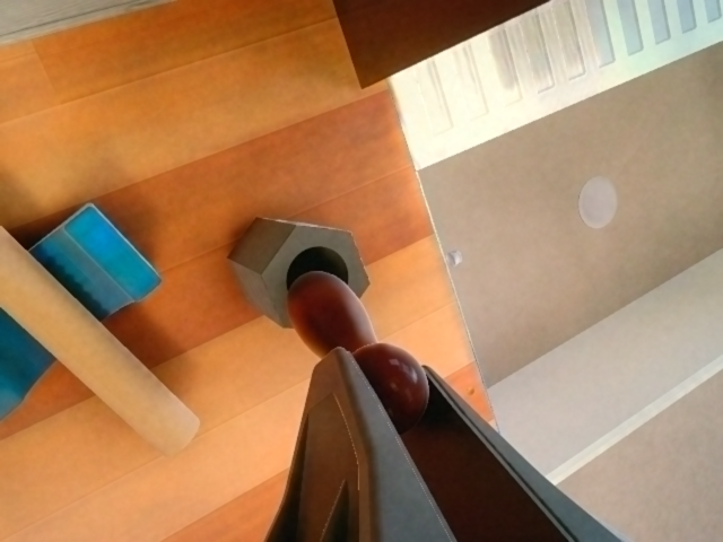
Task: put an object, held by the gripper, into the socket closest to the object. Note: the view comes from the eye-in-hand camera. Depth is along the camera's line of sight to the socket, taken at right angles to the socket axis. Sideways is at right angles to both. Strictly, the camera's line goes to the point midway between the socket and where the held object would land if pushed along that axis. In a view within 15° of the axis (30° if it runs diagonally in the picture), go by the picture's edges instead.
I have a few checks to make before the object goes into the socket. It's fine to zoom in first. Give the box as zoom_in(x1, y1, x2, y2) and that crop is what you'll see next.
zoom_in(230, 190, 520, 480)
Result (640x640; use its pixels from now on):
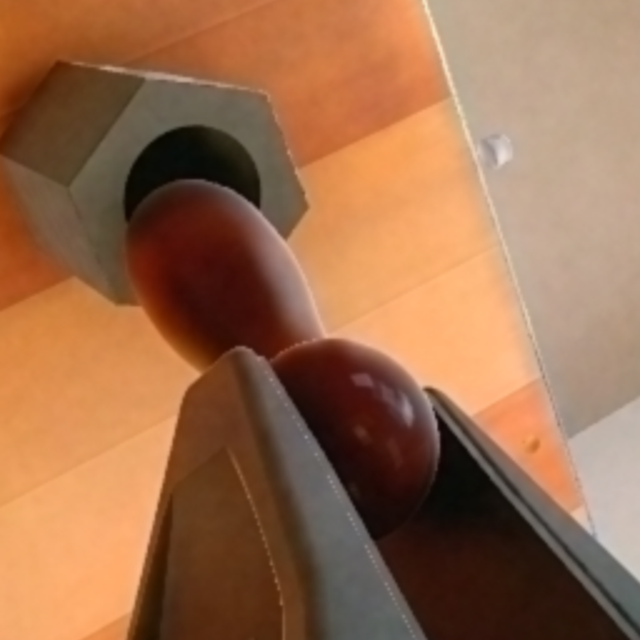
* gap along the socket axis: 4 mm
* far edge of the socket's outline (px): (254, 225)
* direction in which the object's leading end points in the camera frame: [-0.28, -0.24, 0.93]
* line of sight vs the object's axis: 21°
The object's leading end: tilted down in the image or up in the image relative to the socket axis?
up
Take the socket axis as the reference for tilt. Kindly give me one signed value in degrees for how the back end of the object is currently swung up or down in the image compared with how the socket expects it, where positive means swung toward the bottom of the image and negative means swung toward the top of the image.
+9°
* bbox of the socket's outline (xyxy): [123, 125, 260, 269]
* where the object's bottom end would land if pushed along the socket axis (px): (176, 234)
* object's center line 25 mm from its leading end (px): (232, 300)
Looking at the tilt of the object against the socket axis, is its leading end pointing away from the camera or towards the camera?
away
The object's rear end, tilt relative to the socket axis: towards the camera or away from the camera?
towards
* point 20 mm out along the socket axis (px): (250, 220)
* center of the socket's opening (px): (193, 197)
